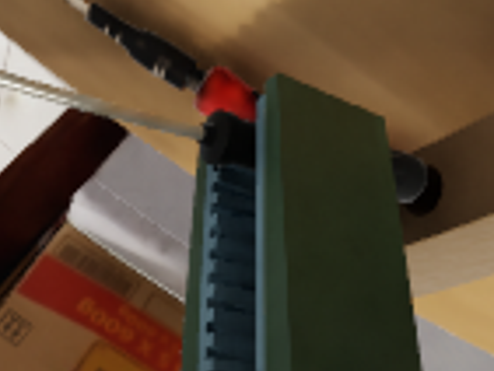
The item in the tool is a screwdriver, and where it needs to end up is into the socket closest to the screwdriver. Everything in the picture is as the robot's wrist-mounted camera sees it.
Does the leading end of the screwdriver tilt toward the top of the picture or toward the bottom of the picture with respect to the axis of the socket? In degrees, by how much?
Up, 5°
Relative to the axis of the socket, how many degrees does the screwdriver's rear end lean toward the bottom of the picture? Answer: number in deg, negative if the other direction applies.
5
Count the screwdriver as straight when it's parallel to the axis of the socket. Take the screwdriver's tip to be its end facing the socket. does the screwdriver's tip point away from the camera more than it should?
yes
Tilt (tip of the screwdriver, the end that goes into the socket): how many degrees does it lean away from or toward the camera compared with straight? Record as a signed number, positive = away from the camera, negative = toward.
3°
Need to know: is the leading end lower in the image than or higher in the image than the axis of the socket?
Higher
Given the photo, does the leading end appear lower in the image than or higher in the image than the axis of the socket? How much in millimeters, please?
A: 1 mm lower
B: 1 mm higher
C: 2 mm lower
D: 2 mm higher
D
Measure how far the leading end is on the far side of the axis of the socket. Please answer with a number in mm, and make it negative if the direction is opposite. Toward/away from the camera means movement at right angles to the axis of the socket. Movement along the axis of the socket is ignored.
0
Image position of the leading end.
[413, 179]
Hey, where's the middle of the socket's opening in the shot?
[422, 190]
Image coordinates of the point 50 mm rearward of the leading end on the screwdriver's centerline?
[200, 134]
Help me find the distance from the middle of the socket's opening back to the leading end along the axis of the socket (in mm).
3 mm
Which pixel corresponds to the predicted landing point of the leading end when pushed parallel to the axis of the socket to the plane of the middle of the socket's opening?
[423, 182]
